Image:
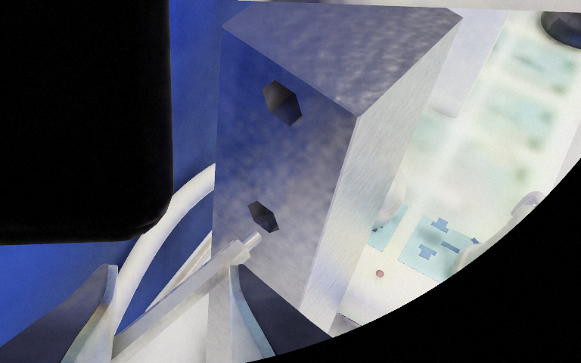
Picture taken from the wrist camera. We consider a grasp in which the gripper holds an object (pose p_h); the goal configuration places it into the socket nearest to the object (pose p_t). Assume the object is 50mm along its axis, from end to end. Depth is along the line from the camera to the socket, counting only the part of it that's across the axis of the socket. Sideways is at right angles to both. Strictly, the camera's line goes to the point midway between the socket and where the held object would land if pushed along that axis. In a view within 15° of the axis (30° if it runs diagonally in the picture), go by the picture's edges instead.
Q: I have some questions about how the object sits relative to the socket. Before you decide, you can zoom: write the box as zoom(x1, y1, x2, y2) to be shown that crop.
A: zoom(150, 143, 370, 363)
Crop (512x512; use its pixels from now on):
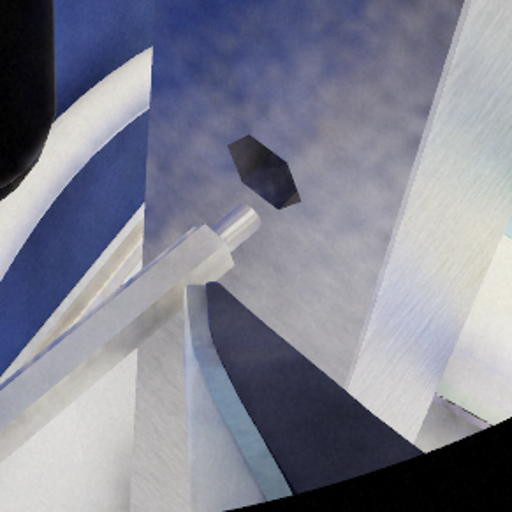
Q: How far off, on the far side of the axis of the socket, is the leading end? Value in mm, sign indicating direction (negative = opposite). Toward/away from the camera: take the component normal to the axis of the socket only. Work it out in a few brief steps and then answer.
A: Leading end at [251, 214], socket at [264, 173]
Gap along the axis ≈ 5.2 mm
Pushed straight in, it lands at [286, 180]
Its miss has a component of 11.1 px toward the camera
Scale that way ≈ 4.75 px/mm
Offset = 11.1 / 4.75 = 2.3 mm
So: -2.3
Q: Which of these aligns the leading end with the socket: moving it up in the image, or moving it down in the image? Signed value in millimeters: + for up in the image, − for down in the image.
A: 2.0
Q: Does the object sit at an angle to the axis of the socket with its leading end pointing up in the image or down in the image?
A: down
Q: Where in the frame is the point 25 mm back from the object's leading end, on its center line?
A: [50, 382]
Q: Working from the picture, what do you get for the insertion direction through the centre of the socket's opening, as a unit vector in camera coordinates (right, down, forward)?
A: [0.62, -0.59, 0.52]
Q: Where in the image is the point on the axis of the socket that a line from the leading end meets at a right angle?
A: [229, 206]
